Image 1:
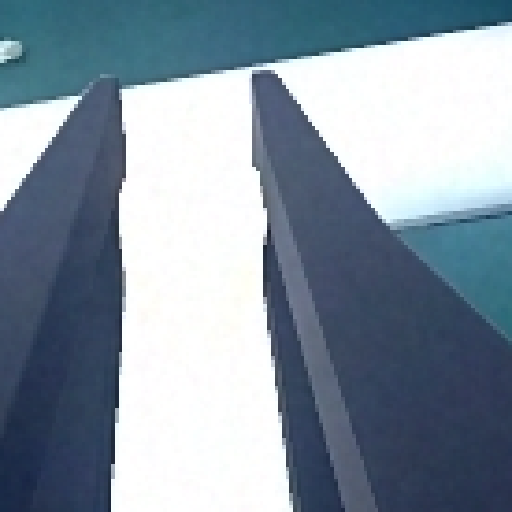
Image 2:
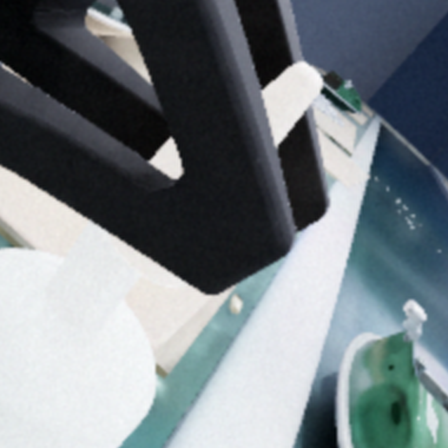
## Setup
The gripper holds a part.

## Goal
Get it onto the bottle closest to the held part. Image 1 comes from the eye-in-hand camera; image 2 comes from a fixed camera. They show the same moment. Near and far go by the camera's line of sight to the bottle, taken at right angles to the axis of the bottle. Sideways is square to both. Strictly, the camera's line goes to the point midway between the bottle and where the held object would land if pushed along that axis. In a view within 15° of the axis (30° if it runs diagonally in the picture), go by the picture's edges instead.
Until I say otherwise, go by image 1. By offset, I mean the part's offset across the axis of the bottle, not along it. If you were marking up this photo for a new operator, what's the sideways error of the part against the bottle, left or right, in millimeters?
Right, 6.6 mm
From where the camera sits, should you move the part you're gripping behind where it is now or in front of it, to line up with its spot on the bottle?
In front
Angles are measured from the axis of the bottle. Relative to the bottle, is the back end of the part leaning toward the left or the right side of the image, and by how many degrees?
Toward the right side, 9 degrees
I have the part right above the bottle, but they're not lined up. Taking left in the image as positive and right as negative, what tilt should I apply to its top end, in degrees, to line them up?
9°
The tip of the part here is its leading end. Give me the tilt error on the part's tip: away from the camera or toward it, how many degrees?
Toward the camera, 2°
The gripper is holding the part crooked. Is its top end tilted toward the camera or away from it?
away
